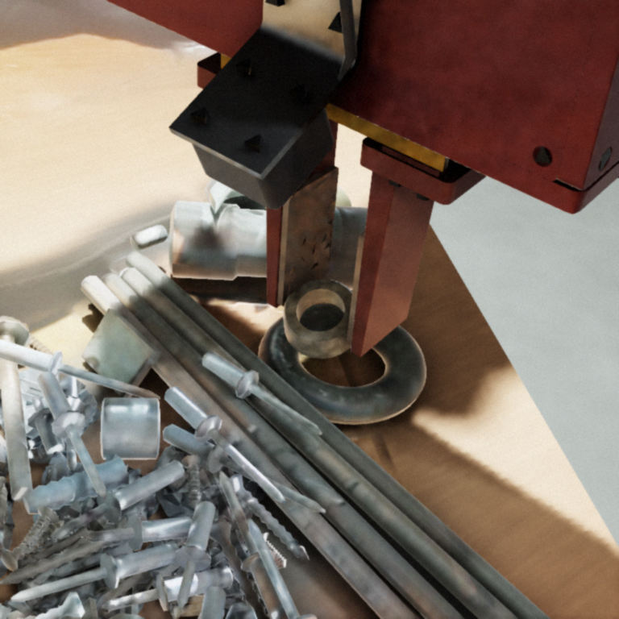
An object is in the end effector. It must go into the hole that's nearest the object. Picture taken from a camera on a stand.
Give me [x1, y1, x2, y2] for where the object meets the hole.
[180, 210, 430, 460]
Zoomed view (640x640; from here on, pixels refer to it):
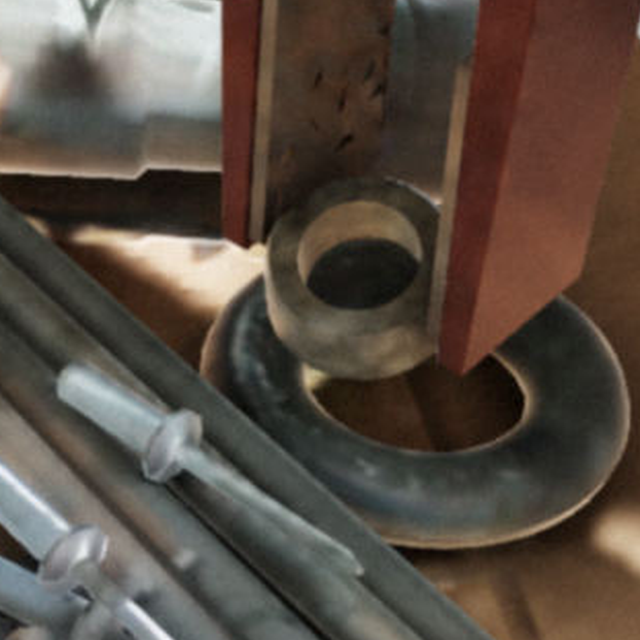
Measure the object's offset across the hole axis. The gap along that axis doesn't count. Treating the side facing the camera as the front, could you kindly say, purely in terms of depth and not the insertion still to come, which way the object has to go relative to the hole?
Toward the back
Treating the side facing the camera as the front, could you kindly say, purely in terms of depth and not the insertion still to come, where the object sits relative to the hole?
In front of it
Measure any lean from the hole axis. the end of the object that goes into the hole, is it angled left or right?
right
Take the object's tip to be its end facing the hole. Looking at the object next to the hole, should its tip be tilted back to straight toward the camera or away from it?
Its tip should be tilted back toward the camera.
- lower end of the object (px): (365,289)
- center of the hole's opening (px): (421,356)
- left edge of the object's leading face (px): (267,279)
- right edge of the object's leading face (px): (464,299)
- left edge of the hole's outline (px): (283,332)
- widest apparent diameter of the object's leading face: 200 px
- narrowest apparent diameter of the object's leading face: 176 px
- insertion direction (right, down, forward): [-0.12, 0.78, 0.62]
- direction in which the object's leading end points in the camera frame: [0.10, 0.48, 0.87]
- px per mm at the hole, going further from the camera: 5.4
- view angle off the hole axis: 50 degrees
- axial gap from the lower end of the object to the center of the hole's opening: 13.4 mm
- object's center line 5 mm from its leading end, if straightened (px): (371,255)
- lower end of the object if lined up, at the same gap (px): (436,269)
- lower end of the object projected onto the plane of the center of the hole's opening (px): (351,377)
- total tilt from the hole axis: 26 degrees
